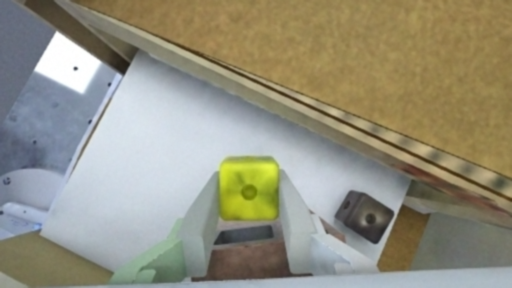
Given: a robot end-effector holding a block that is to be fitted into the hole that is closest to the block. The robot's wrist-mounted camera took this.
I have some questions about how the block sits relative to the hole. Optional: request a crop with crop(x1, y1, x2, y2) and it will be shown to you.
crop(160, 120, 320, 280)
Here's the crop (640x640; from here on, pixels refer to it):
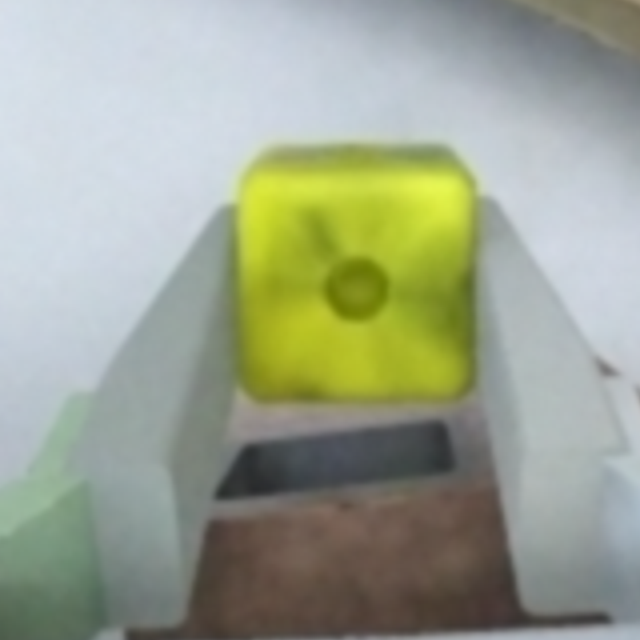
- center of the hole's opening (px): (339, 456)
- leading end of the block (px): (356, 367)
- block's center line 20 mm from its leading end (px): (357, 246)
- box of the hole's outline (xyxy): [209, 419, 458, 502]
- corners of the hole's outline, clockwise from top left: (244, 443), (444, 419), (458, 472), (209, 502)
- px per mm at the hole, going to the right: 6.1
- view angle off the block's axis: 70.3°
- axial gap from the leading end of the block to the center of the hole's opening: 14.4 mm
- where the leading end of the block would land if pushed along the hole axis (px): (367, 459)
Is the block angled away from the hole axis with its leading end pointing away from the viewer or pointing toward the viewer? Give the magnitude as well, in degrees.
11.3° away
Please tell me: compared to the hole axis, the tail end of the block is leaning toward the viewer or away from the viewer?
toward
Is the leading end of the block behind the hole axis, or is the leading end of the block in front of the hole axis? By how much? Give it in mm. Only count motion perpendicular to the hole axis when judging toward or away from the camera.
Unclear from this view: probably between 8.0 mm in front and 4.0 mm behind. I'd look again from closer, or from another side.
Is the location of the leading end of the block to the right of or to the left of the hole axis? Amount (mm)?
4.3 mm right
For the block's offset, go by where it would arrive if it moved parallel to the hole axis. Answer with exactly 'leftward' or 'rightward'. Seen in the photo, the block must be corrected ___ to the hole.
leftward
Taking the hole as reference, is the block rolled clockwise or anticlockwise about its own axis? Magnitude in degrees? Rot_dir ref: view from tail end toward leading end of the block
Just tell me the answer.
1.5° anticlockwise
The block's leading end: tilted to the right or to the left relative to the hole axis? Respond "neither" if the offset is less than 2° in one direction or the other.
left
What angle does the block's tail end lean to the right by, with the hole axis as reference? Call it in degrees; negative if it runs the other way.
6.4
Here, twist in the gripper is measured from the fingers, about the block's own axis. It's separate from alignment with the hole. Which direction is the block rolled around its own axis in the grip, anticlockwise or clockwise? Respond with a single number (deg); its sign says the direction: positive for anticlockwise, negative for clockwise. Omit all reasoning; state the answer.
1.7
